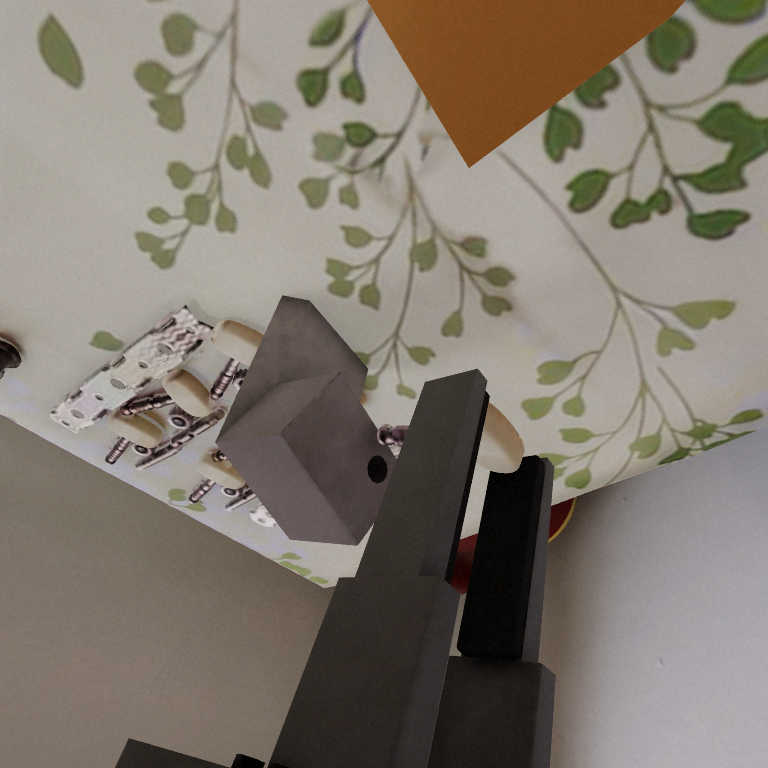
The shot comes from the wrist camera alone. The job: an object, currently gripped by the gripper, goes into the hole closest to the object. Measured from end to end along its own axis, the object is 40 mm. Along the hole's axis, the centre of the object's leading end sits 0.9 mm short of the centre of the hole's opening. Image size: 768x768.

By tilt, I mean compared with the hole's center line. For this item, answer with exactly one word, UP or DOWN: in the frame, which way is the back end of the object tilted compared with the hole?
DOWN

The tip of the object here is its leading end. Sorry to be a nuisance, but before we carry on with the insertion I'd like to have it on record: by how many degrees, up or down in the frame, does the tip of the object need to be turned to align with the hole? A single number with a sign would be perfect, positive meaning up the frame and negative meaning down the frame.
-4°
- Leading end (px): (383, 435)
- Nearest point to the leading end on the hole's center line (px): (380, 469)
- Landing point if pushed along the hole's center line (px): (381, 435)
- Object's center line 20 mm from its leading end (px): (442, 435)
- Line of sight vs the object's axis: 46 degrees
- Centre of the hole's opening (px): (377, 469)

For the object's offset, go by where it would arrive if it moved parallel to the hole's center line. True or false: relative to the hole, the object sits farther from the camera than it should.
True

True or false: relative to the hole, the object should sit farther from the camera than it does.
False
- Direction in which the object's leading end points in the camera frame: [-0.71, 0.06, 0.70]
